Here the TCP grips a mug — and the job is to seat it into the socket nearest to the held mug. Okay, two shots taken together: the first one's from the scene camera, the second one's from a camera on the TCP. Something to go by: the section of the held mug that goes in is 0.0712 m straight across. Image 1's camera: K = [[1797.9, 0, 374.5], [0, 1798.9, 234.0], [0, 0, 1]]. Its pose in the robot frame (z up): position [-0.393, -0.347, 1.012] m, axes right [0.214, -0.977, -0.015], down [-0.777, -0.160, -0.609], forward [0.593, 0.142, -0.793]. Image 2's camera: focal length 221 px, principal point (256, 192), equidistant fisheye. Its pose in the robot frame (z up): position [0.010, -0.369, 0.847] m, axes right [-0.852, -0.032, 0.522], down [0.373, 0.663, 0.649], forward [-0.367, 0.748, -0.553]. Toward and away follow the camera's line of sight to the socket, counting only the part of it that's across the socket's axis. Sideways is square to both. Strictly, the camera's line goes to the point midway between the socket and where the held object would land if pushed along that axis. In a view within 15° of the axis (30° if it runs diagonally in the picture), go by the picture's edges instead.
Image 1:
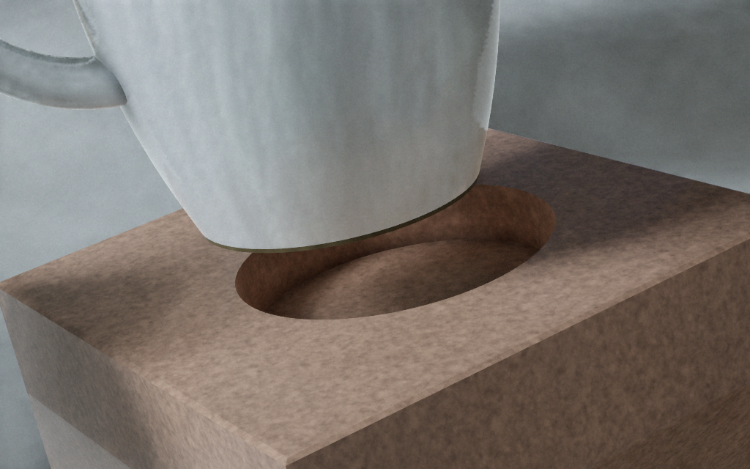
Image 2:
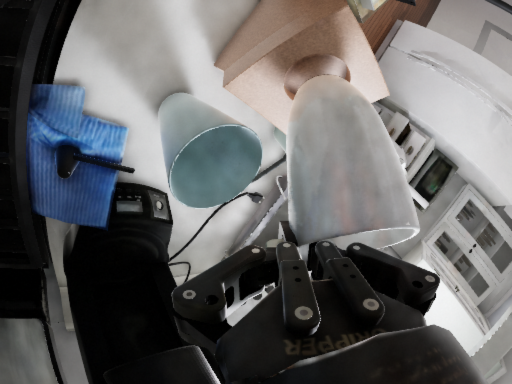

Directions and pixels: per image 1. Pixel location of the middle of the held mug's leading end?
(340, 198)
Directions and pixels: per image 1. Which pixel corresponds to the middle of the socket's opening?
(394, 247)
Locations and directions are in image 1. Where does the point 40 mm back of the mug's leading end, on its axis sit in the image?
(299, 20)
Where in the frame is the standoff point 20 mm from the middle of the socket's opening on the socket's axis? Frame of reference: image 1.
(375, 162)
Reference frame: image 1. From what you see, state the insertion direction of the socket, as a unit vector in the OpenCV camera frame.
[0.21, 0.91, 0.35]
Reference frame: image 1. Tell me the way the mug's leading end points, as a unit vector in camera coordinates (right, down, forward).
[0.21, 0.92, 0.33]
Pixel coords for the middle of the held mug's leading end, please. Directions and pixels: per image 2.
(324, 97)
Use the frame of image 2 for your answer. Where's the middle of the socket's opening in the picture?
(317, 82)
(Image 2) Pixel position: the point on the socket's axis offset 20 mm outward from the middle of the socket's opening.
(322, 94)
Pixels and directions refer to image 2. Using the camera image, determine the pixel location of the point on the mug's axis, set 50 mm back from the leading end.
(335, 135)
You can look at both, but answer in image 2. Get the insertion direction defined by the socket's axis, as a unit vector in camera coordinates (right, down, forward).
[-0.04, -0.91, 0.40]
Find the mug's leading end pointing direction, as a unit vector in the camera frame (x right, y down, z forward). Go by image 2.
[-0.02, -0.92, 0.40]
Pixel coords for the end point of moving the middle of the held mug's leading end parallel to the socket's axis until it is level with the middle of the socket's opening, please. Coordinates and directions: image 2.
(321, 88)
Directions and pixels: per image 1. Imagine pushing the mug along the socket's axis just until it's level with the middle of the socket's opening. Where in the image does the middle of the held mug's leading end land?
(355, 261)
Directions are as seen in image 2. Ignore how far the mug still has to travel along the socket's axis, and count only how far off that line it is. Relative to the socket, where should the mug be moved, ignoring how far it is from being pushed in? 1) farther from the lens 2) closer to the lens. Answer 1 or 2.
2
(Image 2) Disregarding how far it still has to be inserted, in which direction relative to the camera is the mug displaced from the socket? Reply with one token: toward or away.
away
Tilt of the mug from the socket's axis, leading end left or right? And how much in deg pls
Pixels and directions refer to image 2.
Right, 1°
